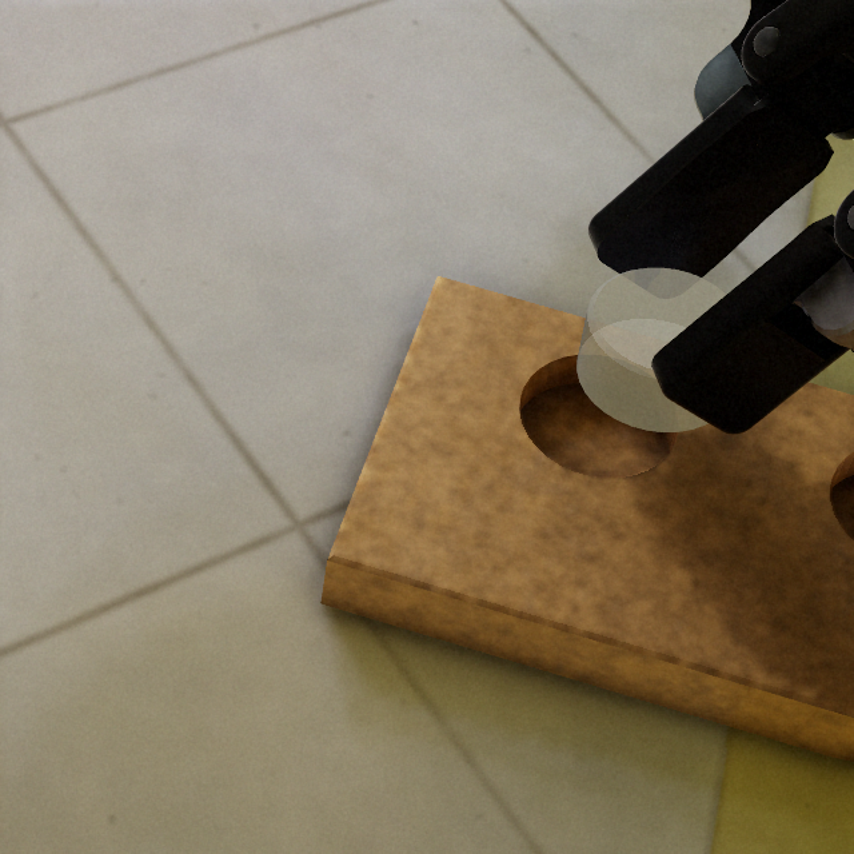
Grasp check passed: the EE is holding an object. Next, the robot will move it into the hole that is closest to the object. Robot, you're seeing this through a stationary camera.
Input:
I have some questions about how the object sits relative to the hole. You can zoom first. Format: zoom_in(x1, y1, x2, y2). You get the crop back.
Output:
zoom_in(374, 210, 854, 690)
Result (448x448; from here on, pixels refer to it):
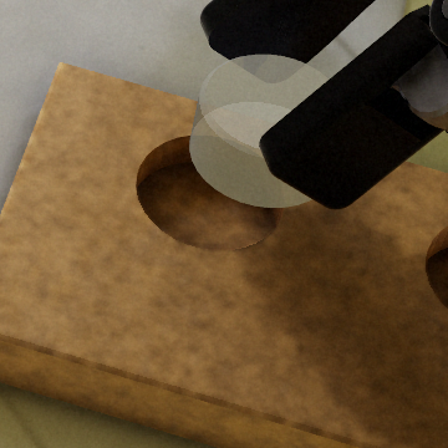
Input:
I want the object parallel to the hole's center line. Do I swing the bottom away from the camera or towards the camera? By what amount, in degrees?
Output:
Away, 3 degrees
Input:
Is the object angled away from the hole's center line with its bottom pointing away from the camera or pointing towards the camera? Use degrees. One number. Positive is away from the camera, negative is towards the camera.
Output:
-3
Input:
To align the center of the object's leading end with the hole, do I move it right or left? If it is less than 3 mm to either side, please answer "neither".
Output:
Left
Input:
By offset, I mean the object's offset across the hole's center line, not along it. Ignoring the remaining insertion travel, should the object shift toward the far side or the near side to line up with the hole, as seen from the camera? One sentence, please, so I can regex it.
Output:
It should shift toward the near side.
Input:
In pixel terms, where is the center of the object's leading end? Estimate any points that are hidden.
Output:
[262, 153]
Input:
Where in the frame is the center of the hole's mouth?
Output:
[210, 191]
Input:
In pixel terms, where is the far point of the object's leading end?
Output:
[276, 104]
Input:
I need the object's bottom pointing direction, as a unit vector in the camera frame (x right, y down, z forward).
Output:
[-0.10, 0.68, 0.72]
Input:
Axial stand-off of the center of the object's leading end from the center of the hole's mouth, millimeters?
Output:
10 mm
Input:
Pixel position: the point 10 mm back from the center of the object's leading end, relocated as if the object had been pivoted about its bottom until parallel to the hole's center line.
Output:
[273, 117]
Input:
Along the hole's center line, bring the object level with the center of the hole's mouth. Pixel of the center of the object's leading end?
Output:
[253, 187]
